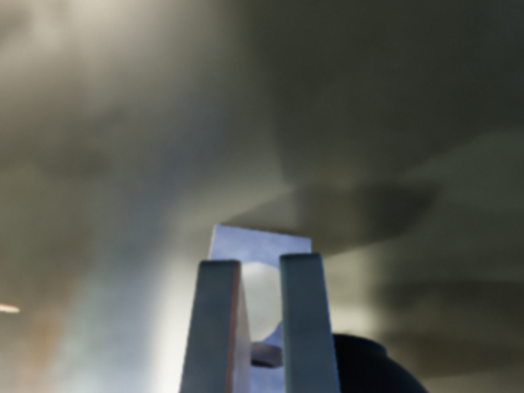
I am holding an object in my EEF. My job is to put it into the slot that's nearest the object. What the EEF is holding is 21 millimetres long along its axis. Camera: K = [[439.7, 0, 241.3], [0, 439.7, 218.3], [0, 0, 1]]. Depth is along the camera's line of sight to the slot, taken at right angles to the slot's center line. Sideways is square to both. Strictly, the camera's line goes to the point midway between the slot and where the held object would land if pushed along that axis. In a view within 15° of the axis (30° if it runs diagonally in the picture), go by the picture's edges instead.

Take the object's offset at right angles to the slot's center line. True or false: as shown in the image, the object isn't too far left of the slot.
False
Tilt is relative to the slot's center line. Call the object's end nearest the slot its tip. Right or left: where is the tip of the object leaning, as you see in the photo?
right
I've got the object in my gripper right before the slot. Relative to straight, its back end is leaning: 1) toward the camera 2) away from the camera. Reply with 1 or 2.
2
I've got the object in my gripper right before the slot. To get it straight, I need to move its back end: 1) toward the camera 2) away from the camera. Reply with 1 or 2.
1
